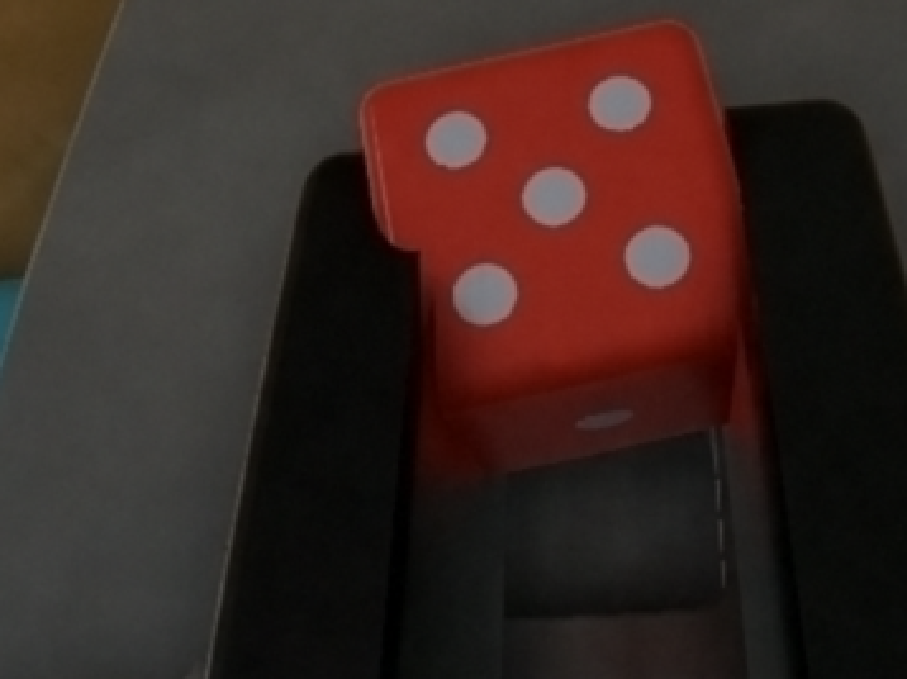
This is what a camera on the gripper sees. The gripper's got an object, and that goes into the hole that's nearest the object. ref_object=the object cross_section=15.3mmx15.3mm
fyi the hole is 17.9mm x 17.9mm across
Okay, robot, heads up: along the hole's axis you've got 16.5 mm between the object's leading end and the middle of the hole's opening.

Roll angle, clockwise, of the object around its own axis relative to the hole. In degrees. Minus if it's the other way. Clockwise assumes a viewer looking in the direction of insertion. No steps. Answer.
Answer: -10

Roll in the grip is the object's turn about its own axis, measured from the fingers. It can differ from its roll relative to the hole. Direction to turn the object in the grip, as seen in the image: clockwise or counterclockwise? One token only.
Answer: clockwise

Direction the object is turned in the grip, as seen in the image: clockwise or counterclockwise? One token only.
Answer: counterclockwise

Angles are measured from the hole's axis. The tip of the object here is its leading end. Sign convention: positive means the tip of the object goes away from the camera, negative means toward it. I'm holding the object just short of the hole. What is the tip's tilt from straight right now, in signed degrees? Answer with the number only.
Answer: 19

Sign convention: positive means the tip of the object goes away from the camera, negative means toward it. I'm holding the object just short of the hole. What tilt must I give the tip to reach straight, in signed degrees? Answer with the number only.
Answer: -19

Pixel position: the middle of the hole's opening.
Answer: [571, 484]

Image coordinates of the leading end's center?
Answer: [582, 313]

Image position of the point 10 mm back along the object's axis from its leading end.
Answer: [565, 243]

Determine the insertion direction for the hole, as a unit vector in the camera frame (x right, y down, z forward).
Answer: [0.12, 0.66, 0.74]

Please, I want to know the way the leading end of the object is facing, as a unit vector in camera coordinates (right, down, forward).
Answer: [0.09, 0.37, 0.92]

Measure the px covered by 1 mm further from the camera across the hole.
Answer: 14.0

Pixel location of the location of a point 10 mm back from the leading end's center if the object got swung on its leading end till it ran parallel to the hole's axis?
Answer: [560, 179]

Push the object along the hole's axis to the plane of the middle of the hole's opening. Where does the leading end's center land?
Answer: [610, 478]
